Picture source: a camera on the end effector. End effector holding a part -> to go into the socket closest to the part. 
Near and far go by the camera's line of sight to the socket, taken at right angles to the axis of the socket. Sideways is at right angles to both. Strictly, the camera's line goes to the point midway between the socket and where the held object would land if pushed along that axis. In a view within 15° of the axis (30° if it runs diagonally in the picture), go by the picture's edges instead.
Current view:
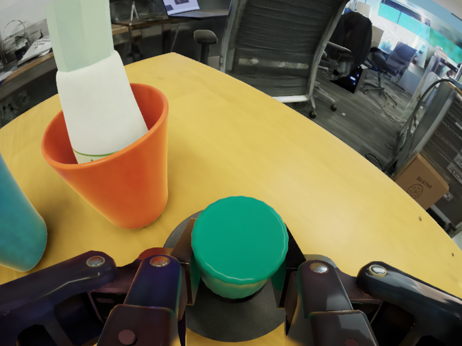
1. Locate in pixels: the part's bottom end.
[234, 265]

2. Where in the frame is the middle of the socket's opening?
[233, 268]

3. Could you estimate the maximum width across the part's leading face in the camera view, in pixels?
70 px

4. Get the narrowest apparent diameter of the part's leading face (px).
64 px

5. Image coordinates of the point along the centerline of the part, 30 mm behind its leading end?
[239, 243]

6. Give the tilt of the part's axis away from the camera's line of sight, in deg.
16°

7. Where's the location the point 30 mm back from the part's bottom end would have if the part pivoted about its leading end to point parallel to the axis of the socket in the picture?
[243, 244]

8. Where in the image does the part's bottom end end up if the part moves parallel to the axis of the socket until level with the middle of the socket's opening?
[233, 267]

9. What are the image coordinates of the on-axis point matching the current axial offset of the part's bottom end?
[234, 266]

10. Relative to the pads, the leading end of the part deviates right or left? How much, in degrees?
left, 2°

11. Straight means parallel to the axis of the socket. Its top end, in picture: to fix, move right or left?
right

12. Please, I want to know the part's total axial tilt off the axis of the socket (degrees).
3°
